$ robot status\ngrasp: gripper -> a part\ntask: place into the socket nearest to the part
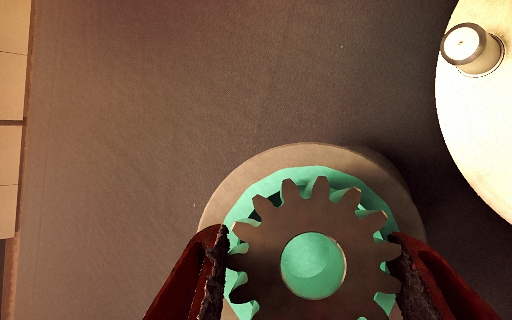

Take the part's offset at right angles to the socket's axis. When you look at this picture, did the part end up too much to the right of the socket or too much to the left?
left
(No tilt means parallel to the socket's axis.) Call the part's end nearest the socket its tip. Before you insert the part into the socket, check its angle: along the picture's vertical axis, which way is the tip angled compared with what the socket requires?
Down
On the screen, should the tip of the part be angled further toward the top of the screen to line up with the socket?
Yes
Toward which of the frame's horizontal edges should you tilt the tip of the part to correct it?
Toward the top edge
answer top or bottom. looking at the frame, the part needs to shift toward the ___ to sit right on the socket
bottom
